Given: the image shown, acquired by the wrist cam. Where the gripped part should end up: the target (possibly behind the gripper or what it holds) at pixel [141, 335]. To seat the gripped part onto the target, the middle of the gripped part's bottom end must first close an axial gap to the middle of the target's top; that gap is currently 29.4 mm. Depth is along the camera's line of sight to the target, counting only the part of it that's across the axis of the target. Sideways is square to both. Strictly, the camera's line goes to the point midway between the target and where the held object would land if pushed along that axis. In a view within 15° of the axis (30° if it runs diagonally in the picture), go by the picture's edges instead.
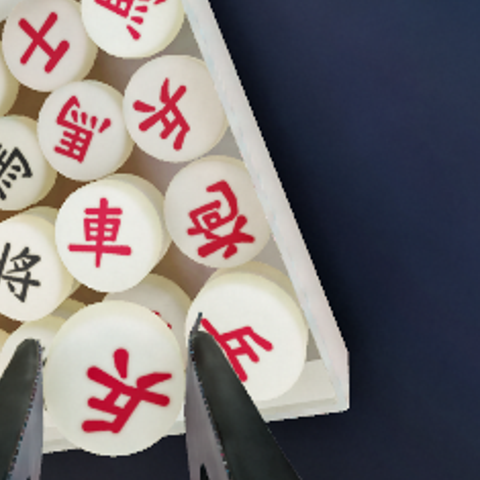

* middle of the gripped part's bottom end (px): (114, 362)
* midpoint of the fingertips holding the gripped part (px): (115, 357)
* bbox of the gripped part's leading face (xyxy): [48, 297, 180, 427]
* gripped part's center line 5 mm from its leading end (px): (114, 377)
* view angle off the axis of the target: 34°
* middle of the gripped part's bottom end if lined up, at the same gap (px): (91, 405)
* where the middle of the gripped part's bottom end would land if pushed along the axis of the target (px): (160, 300)

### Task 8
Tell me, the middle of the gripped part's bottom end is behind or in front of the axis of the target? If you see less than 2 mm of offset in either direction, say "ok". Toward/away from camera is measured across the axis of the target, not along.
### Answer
in front

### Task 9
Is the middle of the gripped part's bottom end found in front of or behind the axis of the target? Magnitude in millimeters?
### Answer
in front, 11.1 mm

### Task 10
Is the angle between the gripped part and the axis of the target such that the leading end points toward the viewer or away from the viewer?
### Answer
away

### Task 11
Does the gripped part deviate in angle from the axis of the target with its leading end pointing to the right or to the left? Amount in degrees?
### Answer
left, 18°

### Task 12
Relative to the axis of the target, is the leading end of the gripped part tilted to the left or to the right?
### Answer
left
